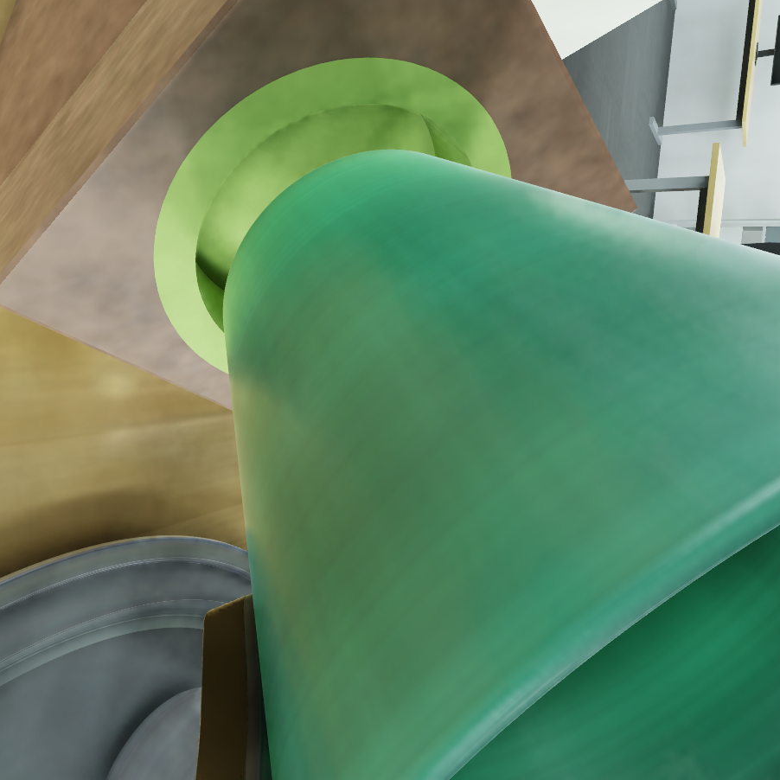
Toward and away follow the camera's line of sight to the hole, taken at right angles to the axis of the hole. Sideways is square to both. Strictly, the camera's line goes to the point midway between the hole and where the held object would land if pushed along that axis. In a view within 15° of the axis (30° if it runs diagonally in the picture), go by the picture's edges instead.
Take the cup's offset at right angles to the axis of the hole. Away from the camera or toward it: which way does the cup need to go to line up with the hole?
away
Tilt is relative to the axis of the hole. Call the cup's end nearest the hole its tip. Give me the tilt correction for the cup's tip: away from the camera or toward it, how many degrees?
Toward the camera, 8°
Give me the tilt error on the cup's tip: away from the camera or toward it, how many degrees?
Away from the camera, 8°
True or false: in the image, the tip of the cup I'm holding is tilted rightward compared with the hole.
False
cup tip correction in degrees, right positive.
4
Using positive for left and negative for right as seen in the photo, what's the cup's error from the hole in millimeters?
+0.8 mm
